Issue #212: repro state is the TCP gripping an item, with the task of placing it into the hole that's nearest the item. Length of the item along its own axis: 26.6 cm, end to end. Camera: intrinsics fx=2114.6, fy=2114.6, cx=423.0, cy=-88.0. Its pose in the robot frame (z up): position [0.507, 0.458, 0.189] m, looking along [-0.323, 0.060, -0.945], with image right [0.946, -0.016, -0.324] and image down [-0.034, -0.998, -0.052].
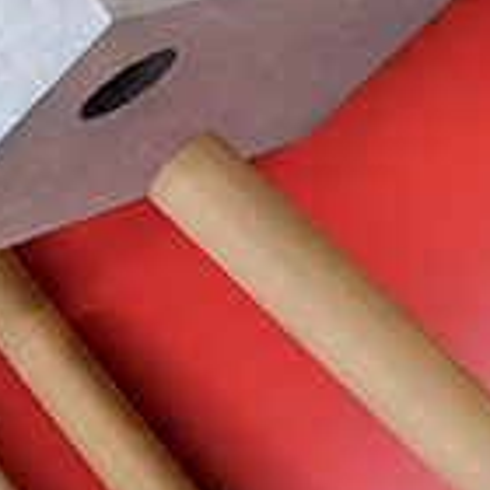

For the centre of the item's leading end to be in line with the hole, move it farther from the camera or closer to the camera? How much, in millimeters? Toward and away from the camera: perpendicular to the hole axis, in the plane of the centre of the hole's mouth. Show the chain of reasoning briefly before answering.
Leading end at (179, 160), hole at (128, 85)
Gap along the axis ≈ 5.6 mm
Pushed straight in, it lands at (136, 99)
Its miss has a component of 16.4 px farther from the camera
Scale that way ≈ 3.53 px/mm
Offset = 16.4 / 3.53 = 4.6 mm
=> 4.6 mm closer
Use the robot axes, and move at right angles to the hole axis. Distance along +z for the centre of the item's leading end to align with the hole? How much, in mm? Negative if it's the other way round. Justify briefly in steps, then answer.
Move right ≈ 0.1 mm, along [0.74, 0.56, -0.39]
Move farther from the camera ≈ -4.6 mm, along [-0.31, -0.23, -0.92]
z: 0.1 × -0.39 + -4.6 × -0.92 = 4.2 mm
=> 4.2
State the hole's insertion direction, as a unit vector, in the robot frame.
[-0.60, 0.80, 0.00]
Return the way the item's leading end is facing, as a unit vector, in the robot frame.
[-0.74, 0.67, 0.04]
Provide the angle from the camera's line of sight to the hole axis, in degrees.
75
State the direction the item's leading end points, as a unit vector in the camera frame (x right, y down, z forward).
[-0.73, -0.64, 0.24]
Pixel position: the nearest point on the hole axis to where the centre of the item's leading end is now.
(171, 148)
